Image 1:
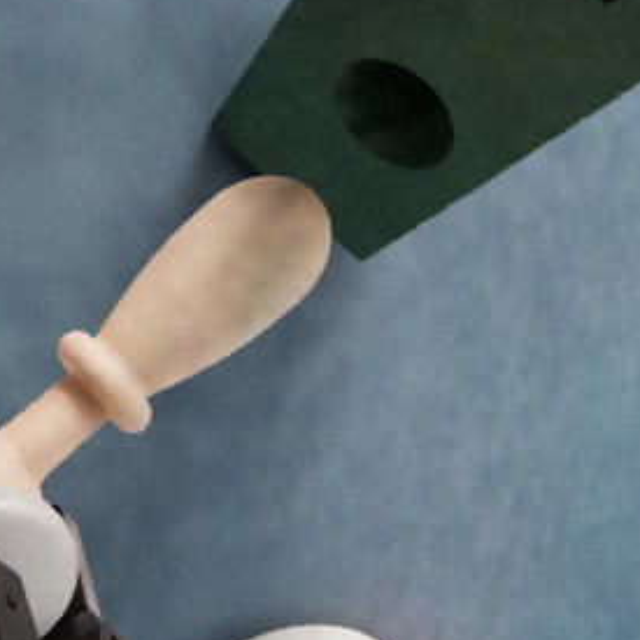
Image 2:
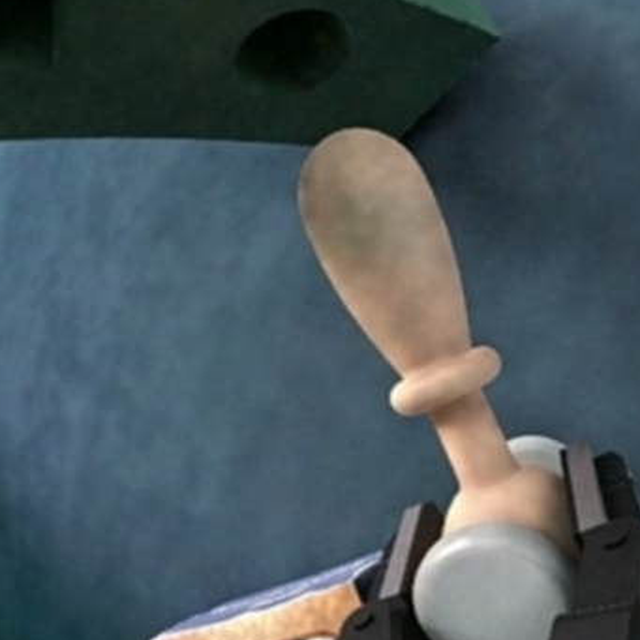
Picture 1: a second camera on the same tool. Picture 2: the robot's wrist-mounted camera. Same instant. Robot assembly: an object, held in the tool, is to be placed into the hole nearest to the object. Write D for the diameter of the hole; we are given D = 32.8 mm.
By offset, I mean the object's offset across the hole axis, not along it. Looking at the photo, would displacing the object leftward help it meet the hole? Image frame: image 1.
No
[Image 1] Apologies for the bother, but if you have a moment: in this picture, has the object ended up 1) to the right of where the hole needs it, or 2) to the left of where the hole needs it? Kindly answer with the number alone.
2
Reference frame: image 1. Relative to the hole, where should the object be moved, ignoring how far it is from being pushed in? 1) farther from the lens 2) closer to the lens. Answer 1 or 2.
2
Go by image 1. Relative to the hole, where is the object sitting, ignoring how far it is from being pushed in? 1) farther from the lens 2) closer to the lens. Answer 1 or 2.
1
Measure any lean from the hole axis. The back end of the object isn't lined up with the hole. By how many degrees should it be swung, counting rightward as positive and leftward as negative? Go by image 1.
+9°
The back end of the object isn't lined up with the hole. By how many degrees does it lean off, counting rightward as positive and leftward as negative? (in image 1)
-9°
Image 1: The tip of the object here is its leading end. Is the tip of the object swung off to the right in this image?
Yes.
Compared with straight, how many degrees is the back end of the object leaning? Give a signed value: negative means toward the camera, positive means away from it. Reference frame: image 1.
+8°
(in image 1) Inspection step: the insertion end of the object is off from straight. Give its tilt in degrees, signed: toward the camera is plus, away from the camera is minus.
8°
